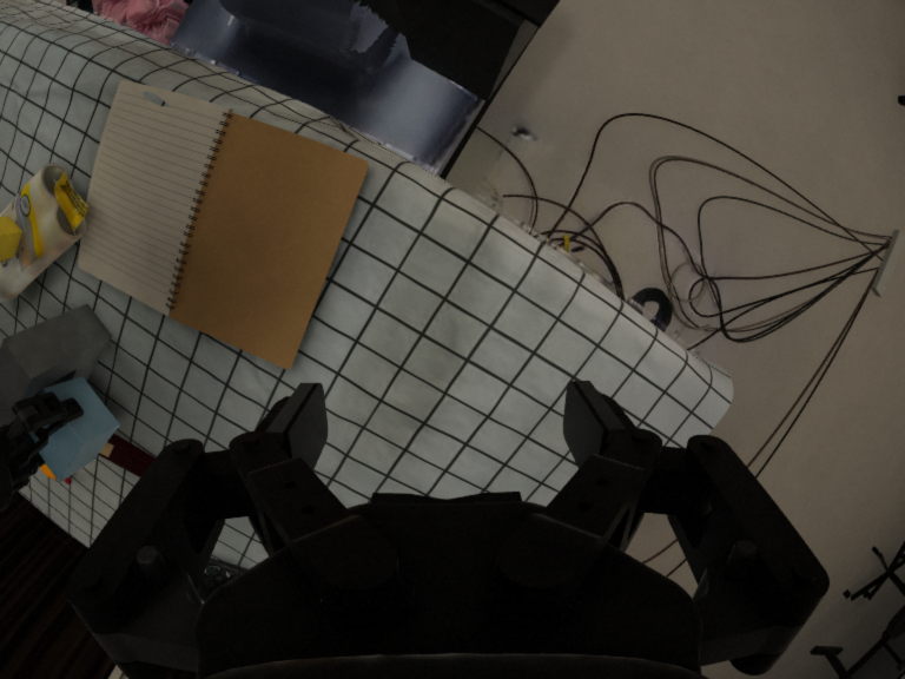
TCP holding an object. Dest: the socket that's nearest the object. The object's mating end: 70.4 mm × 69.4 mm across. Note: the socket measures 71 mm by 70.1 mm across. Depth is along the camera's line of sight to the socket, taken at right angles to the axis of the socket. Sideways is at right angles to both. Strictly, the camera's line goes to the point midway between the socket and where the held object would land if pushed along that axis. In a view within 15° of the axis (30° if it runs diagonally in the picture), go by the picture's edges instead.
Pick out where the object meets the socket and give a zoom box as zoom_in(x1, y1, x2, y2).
zoom_in(0, 320, 160, 480)
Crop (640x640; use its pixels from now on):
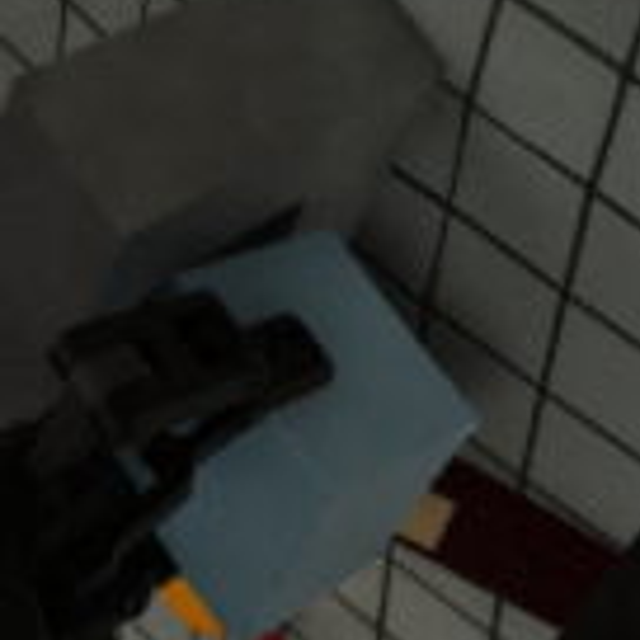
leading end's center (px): [205, 330]
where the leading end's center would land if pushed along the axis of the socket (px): [197, 318]
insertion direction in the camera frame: [-0.66, -0.71, -0.24]
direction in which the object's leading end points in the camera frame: [-0.67, -0.73, -0.16]
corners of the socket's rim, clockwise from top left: [140, 295], [311, 193], [242, 338], [86, 445]
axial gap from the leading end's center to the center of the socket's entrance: 0.4 cm

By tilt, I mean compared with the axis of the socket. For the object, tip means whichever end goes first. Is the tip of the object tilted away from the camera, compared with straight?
Yes

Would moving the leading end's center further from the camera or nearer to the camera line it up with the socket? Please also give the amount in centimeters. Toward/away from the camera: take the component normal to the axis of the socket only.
Unclear from this view: somewhere between 1.1 cm nearer and 0.8 cm further. I'd look again from closer, or from another side.

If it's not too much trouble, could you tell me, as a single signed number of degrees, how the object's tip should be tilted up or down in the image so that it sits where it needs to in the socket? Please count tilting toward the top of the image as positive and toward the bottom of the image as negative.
-3.2°

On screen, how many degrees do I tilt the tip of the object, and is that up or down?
3.2°, down
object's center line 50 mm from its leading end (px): [310, 472]

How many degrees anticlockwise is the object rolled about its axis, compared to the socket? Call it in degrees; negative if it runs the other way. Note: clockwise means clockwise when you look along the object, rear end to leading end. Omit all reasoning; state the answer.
-11.4
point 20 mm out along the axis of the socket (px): [238, 373]
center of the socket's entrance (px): [195, 319]
